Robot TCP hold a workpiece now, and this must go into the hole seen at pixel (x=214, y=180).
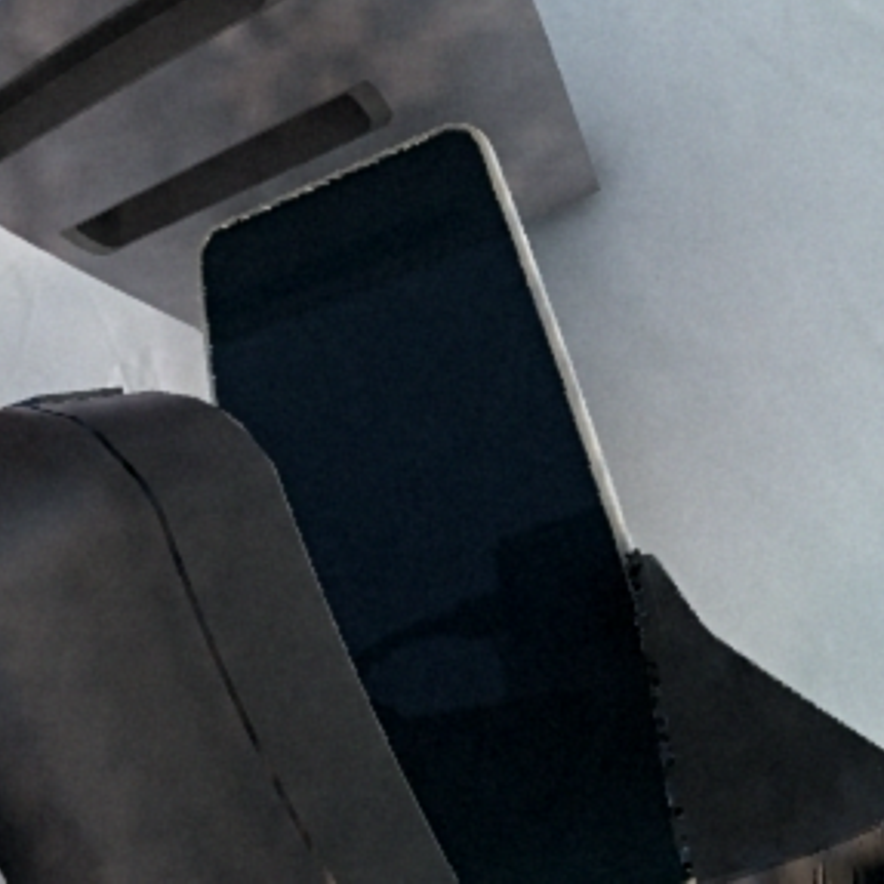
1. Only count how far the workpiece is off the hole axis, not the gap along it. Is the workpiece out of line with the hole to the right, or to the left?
right
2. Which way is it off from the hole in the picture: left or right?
Right
